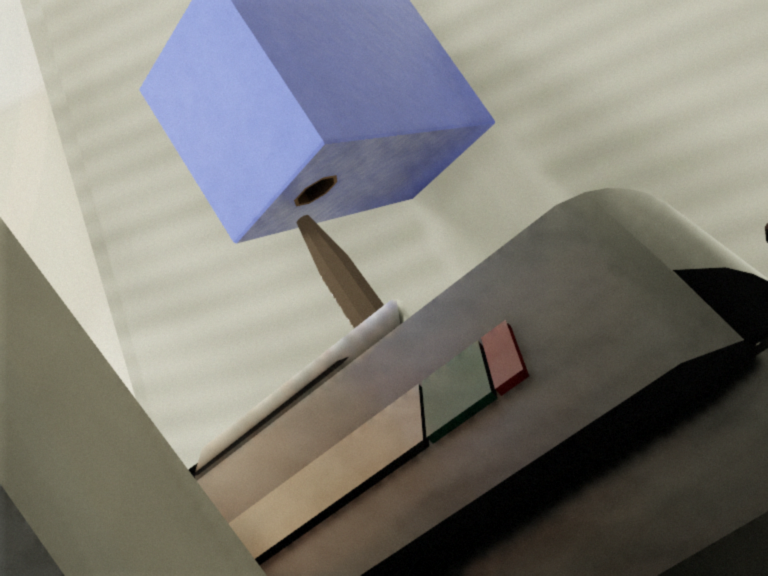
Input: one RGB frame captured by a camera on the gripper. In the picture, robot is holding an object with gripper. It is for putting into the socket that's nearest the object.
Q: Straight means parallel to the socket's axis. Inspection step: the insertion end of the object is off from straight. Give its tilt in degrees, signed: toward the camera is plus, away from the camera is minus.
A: -5°
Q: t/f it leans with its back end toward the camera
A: true
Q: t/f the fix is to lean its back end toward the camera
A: false
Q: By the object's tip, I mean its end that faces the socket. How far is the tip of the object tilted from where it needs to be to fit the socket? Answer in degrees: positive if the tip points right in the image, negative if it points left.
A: -2°
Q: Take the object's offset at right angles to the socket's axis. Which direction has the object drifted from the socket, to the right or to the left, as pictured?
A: It has drifted to the left.
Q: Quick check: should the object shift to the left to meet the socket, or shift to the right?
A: It should shift to the right.
